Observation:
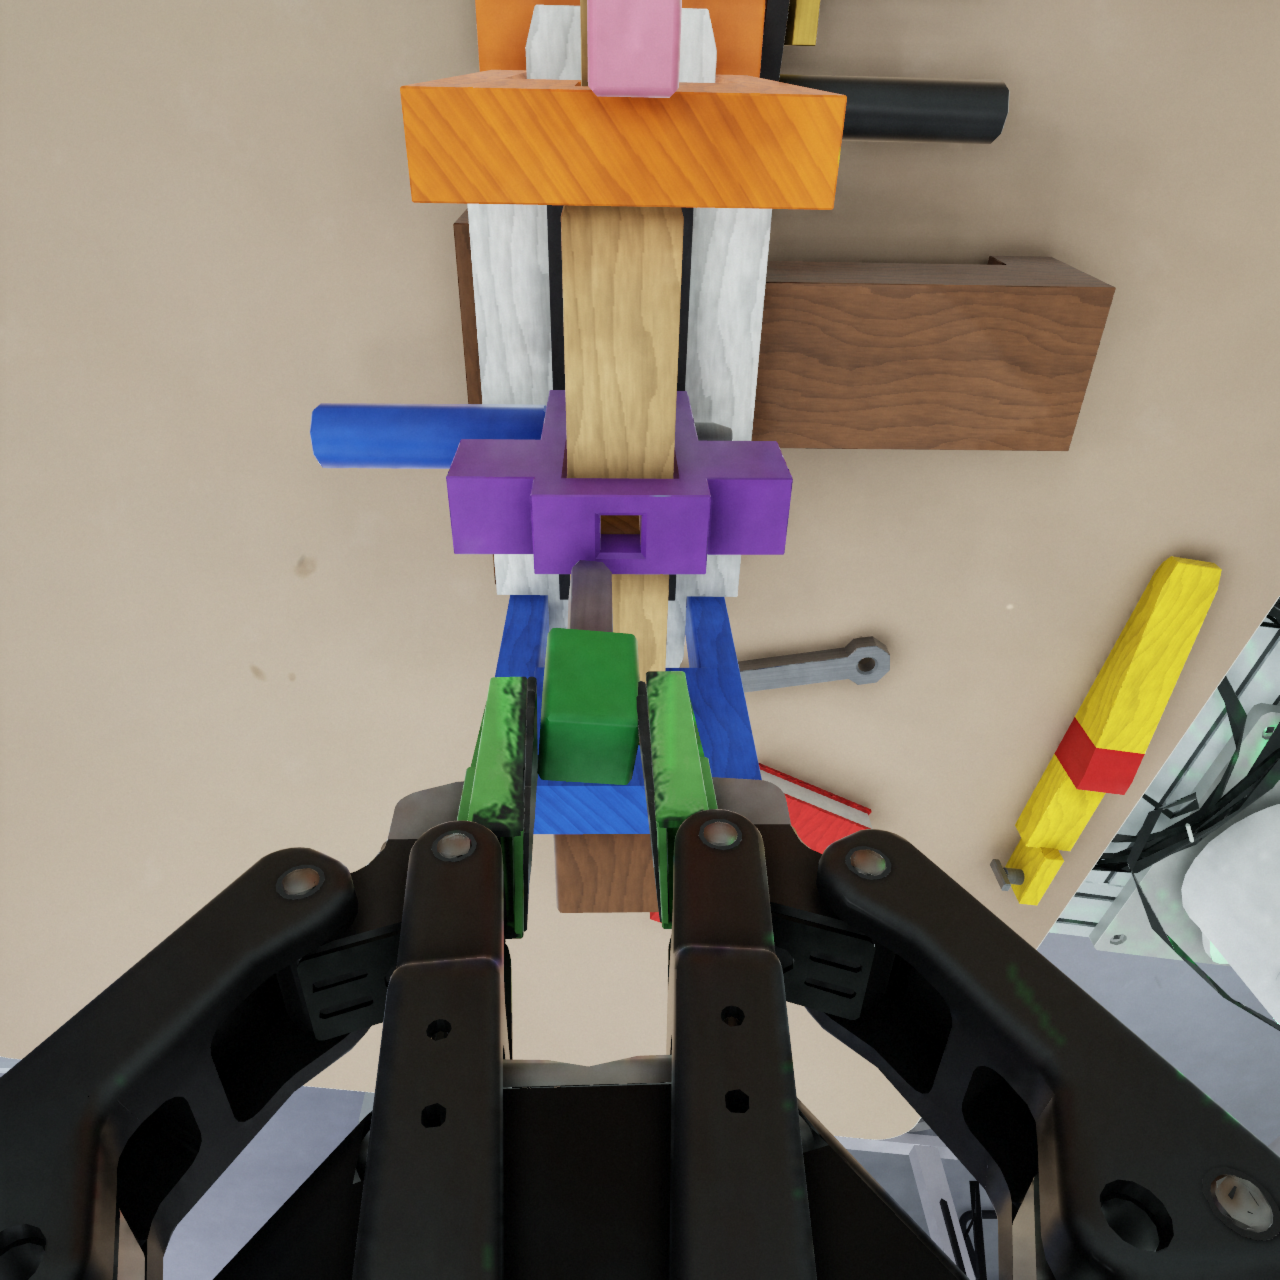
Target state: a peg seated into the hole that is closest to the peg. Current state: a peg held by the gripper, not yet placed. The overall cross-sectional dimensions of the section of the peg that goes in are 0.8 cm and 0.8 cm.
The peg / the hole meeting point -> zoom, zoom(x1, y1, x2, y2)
zoom(500, 490, 680, 670)
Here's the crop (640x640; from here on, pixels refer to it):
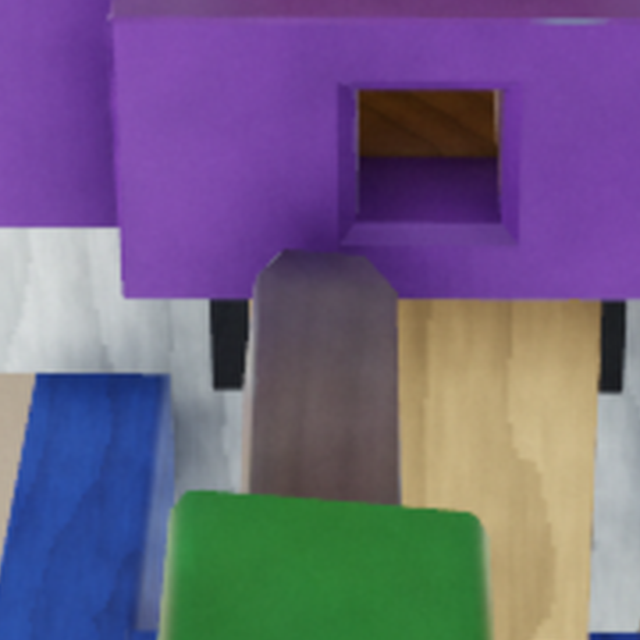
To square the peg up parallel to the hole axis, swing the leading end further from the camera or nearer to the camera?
Further
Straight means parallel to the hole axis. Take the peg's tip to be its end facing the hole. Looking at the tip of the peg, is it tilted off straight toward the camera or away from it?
Toward
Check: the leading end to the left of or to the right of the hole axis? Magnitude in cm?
0.62 cm left
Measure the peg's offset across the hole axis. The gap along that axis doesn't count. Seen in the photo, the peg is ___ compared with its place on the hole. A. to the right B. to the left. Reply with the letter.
B
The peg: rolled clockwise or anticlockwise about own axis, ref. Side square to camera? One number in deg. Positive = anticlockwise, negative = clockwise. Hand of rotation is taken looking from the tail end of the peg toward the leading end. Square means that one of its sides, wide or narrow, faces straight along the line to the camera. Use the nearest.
-5
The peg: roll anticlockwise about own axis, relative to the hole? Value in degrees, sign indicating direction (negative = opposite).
-7
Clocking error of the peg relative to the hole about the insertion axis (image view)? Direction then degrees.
CW 7 deg
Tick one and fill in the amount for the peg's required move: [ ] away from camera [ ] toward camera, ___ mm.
Toward camera, 7.1 mm
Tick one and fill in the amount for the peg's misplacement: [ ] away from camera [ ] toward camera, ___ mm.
Away from camera, 7.1 mm
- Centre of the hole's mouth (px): [429, 164]
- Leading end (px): [320, 286]
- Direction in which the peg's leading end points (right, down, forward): [-0.04, -0.64, 0.77]
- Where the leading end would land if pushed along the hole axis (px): [320, 271]
